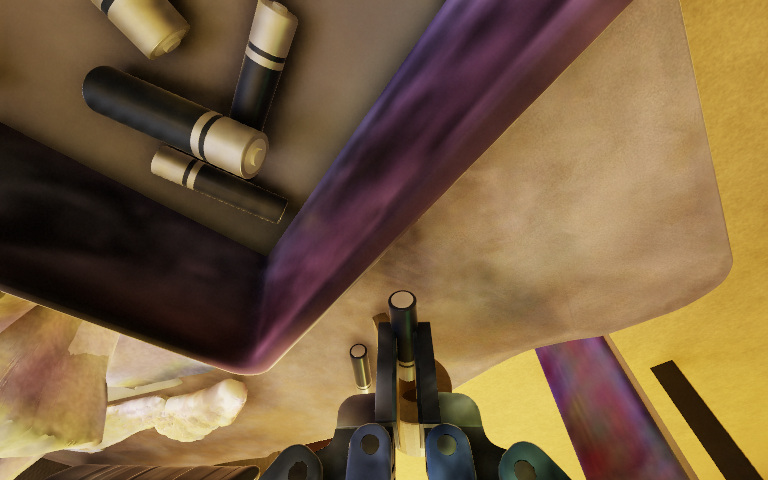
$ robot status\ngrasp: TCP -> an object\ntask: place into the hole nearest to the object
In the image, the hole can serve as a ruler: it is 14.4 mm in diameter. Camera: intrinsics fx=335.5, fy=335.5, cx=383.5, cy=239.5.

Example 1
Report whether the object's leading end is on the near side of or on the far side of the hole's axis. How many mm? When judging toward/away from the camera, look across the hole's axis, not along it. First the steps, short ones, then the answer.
Leading end at (408, 371), hole at (414, 384)
Gap along the axis ≈ 3.8 mm
Pushed straight in, it lands at (408, 376)
Its miss has a component of 8.6 px to the far side
Scale that way ≈ 2.19 px/mm
Offset = 8.6 / 2.19 = 3.9 mm
=> 3.9 mm to the far side

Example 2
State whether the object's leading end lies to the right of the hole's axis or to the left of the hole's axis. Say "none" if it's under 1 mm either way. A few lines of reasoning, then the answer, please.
Leading end at (408, 371), hole at (414, 384)
Gap along the axis ≈ 3.8 mm
Pushed straight in, it lands at (408, 376)
Its miss has a component of 4.7 px left
Scale that way ≈ 2.32 px/mm
Offset = 4.7 / 2.32 = 2.0 mm
=> left

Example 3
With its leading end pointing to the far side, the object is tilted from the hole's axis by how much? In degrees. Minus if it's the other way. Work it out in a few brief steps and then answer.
If it were straight, the object would be seen about 31° from end-on
It's seen about 32° from end-on
Its back end leans 32 - 31 = 1° to the far side, so its leading end points to the near side
=> -1

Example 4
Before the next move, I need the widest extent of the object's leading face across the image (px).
24

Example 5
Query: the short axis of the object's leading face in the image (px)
22

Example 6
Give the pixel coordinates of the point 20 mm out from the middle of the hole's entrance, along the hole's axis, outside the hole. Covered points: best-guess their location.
(412, 358)

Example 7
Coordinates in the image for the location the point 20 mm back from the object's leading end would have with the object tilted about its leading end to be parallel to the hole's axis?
(405, 343)
